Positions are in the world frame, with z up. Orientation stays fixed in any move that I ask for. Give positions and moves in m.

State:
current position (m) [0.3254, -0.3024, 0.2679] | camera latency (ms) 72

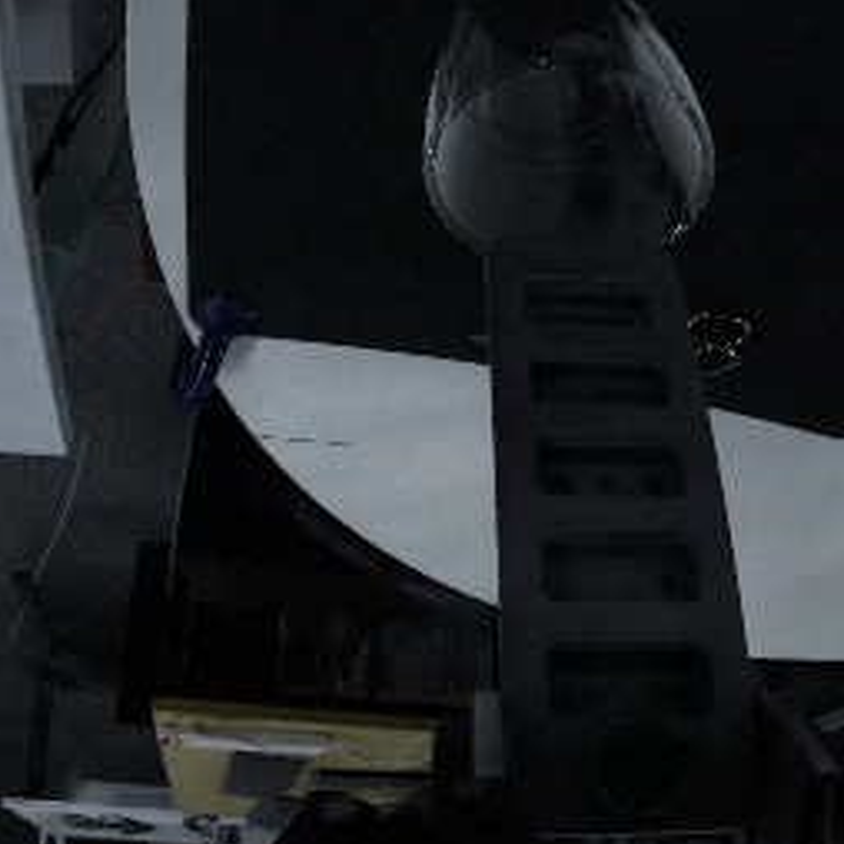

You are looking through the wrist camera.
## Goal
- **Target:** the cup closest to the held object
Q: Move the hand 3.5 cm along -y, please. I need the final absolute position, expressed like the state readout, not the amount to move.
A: [0.3254, -0.3374, 0.2679]

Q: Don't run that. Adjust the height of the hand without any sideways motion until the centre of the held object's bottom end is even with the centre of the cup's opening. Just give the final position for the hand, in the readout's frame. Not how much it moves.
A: [0.3254, -0.3024, 0.2508]

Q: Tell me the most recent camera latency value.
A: 72 ms
